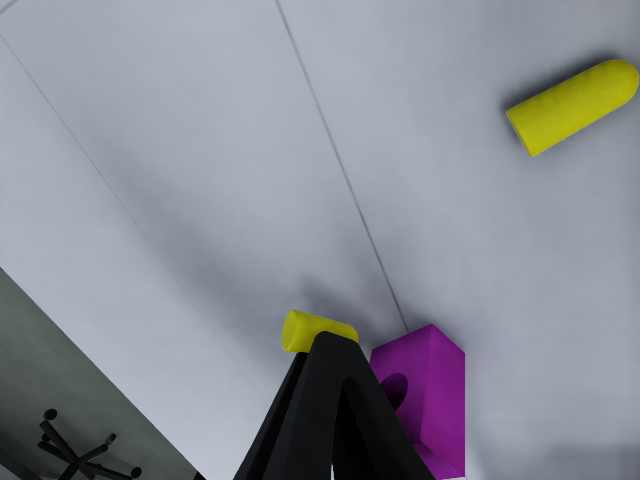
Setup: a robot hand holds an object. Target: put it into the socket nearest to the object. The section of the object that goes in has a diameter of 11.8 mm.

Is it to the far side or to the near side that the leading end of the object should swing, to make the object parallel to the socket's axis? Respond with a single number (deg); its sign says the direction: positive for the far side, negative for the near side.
-6

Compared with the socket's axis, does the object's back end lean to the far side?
no

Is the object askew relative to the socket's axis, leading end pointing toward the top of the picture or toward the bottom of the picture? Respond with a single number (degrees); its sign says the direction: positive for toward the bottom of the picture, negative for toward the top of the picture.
-26

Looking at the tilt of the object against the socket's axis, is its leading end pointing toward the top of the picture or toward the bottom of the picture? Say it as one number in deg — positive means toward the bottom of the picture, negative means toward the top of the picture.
-26

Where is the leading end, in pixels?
(356, 342)

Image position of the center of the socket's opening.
(389, 393)

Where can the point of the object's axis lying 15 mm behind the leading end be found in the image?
(316, 334)

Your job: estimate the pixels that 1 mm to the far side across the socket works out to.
1.8

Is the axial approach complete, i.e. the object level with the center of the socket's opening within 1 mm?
no

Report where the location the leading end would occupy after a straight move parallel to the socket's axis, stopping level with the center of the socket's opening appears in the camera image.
(399, 378)

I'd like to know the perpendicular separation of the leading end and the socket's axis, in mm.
6.2 mm
